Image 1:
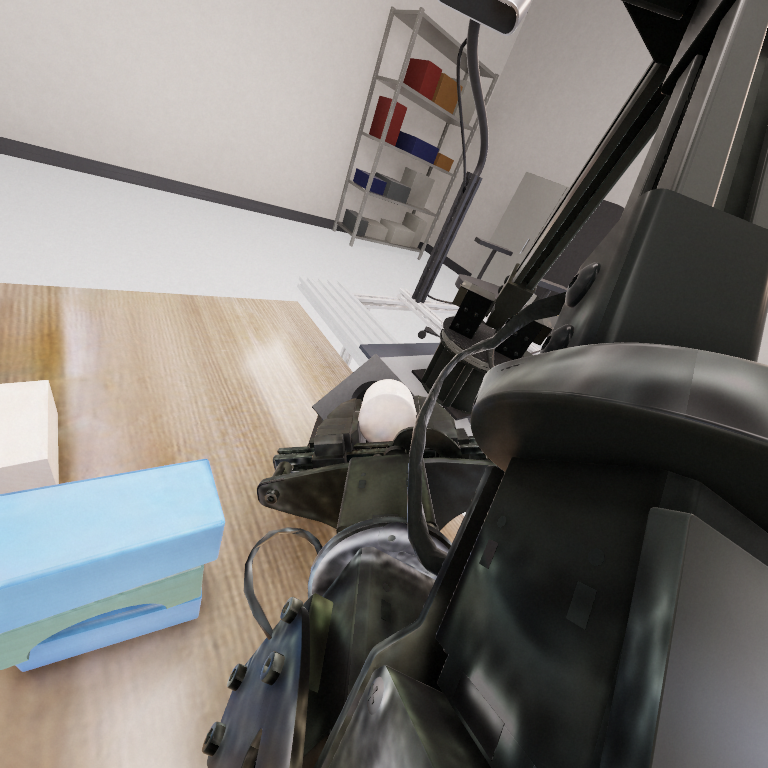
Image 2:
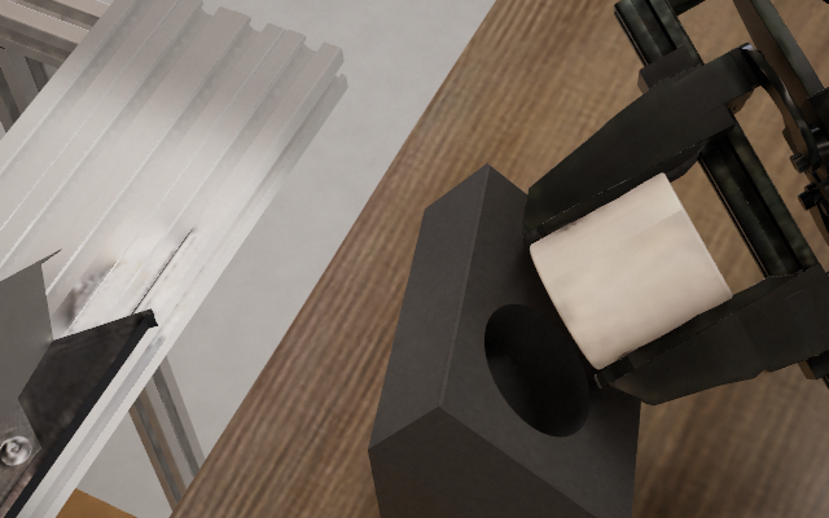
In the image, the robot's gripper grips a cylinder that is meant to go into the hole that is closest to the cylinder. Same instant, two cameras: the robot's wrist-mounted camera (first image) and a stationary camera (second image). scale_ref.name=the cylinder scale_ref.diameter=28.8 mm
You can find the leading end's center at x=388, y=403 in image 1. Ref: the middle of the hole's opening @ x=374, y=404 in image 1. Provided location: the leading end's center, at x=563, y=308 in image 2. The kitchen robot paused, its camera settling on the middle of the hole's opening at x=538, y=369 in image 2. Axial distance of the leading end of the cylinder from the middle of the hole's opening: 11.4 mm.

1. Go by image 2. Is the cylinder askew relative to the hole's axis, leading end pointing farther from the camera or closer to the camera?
closer

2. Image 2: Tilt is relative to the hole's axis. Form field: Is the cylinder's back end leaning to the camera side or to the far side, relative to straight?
The back end leans 28° to the far side.

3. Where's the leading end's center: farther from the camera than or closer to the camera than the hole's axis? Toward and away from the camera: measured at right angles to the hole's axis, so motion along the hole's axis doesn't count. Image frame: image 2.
farther

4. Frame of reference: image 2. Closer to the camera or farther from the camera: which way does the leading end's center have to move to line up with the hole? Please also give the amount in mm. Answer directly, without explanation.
2.8 mm closer

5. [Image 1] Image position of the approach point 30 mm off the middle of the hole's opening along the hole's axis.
x=371, y=392

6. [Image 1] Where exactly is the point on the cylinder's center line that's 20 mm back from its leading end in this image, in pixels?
x=388, y=414

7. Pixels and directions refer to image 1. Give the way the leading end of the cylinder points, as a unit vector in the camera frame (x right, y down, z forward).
[0.02, -0.23, 0.97]

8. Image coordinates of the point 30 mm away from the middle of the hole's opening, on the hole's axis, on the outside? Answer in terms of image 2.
x=646, y=304

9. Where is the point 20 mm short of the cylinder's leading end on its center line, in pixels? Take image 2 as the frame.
x=650, y=260

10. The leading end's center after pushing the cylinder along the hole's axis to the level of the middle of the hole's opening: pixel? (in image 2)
x=524, y=332

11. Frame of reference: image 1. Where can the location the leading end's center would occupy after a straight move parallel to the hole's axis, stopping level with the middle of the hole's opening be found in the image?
x=388, y=407

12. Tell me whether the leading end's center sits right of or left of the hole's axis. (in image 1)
right

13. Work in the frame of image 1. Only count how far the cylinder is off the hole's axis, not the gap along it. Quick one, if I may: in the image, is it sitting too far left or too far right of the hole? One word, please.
right

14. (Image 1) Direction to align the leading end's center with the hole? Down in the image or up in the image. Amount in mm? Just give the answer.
1.8 mm up

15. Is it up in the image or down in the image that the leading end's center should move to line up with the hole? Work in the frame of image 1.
up
